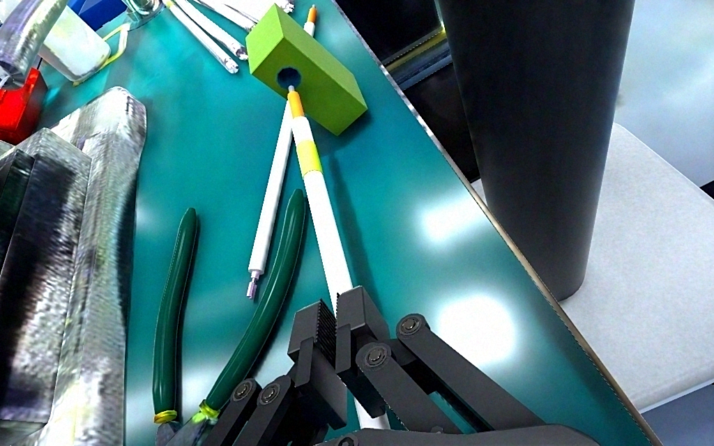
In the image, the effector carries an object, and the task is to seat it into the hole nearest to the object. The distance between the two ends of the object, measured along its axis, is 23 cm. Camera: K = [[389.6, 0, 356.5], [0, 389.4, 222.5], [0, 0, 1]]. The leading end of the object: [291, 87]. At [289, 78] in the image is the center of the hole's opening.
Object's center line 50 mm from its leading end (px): [310, 163]
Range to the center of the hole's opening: 19.7 cm
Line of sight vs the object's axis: 36°
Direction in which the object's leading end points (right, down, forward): [-0.24, -0.81, 0.54]
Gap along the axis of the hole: 1.5 mm
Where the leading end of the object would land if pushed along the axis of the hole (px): [290, 85]
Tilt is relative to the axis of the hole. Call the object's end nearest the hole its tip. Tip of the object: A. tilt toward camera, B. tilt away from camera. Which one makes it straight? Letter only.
B
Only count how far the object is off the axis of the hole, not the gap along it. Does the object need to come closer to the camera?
Yes.
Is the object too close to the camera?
No.
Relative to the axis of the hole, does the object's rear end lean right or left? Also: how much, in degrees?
0°
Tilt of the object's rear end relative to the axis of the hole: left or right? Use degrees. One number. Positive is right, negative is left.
0
